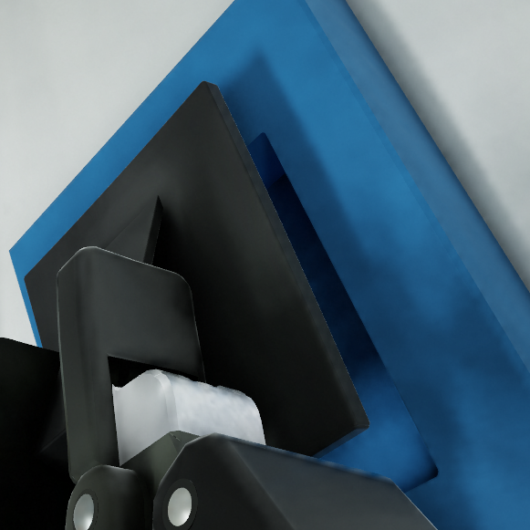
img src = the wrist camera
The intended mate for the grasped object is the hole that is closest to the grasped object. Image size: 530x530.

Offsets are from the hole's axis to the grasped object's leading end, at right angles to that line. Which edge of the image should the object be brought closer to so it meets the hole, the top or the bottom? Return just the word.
bottom
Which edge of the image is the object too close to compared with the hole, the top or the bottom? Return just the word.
top
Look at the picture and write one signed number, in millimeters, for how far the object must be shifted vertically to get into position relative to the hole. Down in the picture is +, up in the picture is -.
+7.4 mm
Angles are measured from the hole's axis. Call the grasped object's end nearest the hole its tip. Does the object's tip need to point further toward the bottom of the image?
No
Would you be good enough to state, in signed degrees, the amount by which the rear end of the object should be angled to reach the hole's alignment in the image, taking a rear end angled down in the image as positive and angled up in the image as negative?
+2°
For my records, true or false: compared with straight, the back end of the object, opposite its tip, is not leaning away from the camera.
False
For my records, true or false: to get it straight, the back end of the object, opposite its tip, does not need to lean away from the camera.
True
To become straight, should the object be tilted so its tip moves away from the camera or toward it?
It should be tilted so its tip moves away from the camera.
